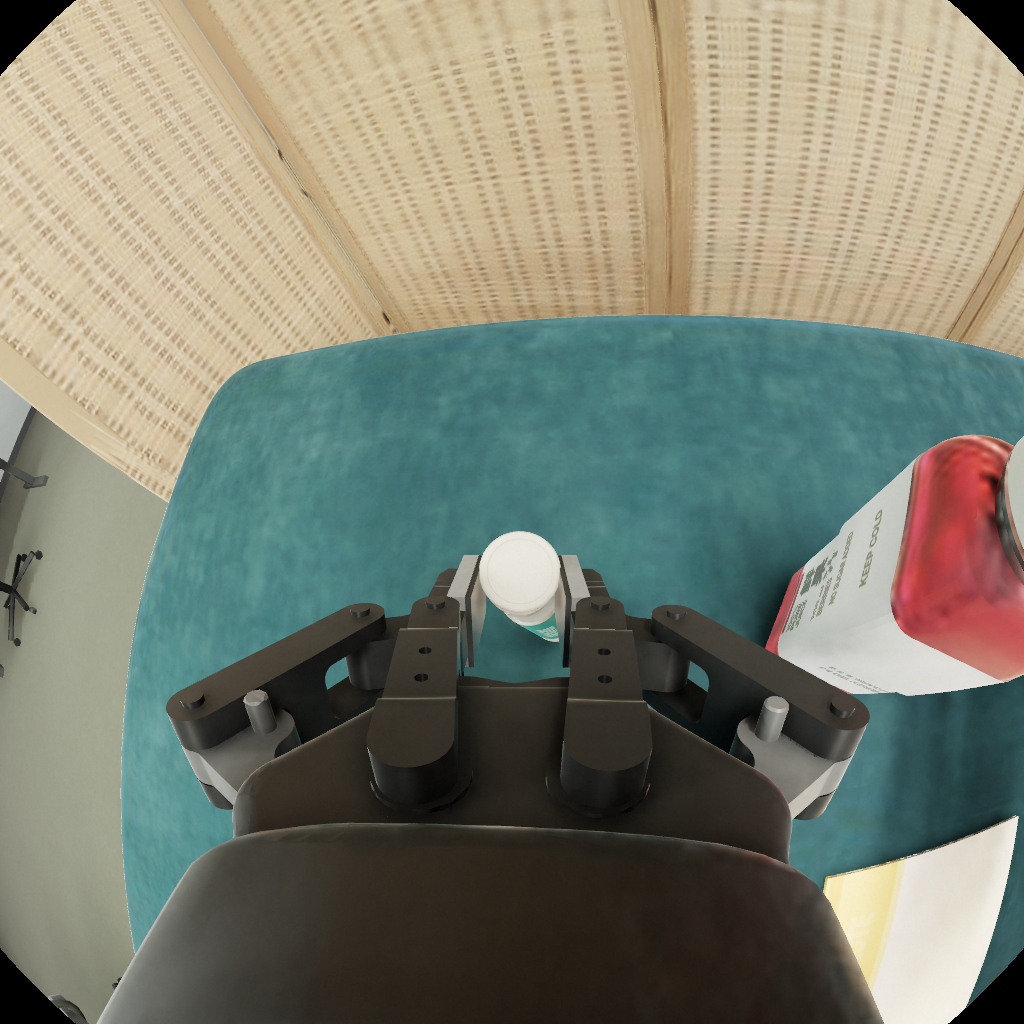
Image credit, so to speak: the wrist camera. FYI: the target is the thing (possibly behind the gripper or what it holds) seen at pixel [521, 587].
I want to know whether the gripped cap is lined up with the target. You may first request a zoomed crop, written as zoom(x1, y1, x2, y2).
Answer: zoom(440, 520, 580, 660)
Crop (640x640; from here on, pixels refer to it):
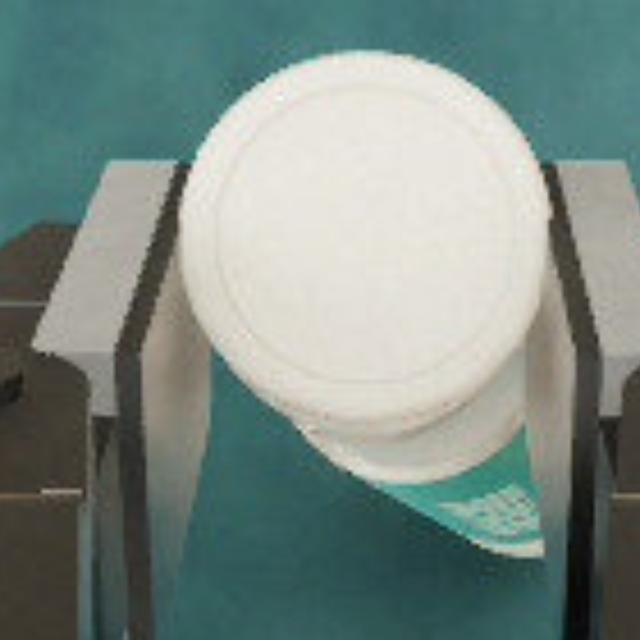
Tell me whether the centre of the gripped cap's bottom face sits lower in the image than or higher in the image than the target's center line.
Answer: Higher
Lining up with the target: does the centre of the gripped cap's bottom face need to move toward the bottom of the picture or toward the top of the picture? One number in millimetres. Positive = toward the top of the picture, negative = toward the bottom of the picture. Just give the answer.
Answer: -2
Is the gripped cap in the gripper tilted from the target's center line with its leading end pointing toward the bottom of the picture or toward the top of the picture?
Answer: Up
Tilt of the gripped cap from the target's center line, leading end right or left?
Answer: Left
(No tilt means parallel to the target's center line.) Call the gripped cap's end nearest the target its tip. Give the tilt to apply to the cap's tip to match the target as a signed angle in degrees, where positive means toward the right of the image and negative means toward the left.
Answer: +13°
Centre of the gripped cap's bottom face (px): [364, 276]
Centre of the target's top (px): [373, 309]
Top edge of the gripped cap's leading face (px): [364, 119]
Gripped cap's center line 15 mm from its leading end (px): [365, 253]
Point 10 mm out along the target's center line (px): [343, 281]
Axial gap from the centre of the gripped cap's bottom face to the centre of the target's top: 4 mm
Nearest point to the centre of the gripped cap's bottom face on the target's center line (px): [362, 299]
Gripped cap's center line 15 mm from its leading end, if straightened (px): [316, 229]
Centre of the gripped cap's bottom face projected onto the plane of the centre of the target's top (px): [375, 287]
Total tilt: 15 degrees
